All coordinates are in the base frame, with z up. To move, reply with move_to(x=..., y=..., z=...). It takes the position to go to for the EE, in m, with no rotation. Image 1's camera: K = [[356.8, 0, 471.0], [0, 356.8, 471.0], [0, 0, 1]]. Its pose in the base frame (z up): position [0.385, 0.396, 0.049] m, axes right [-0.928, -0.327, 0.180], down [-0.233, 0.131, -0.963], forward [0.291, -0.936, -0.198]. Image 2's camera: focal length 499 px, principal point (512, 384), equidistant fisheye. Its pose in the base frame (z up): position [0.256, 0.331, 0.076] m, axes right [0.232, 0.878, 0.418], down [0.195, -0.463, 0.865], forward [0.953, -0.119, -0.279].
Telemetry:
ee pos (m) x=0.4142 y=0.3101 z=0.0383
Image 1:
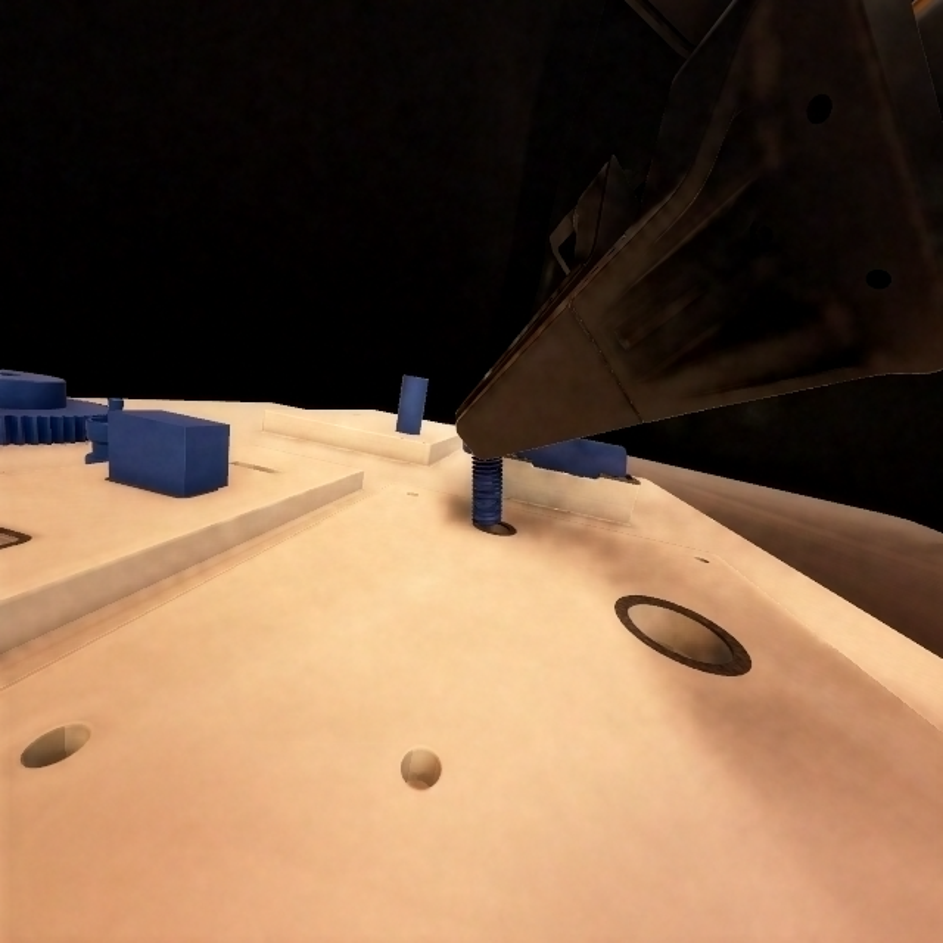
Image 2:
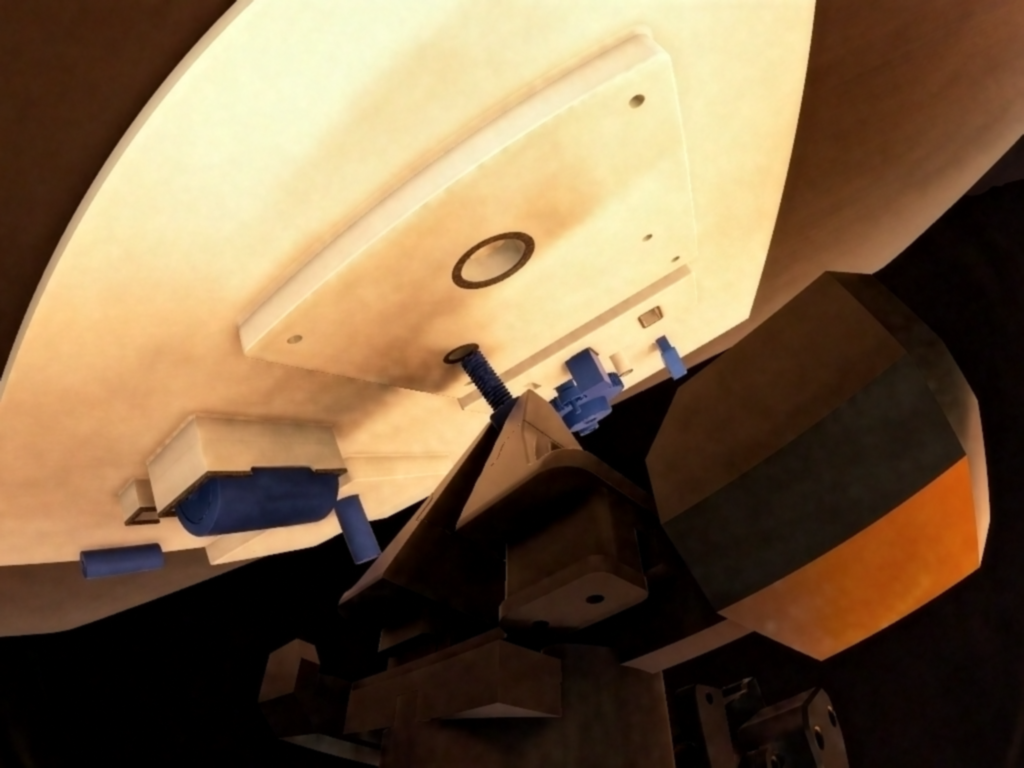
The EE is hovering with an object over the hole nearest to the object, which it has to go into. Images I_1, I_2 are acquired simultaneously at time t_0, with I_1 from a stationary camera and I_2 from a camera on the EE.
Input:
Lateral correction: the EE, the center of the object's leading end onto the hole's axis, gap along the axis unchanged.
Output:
move_to(x=0.4121, y=0.3083, z=0.0383)
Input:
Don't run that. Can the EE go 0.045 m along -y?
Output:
move_to(x=0.4142, y=0.2651, z=0.0383)
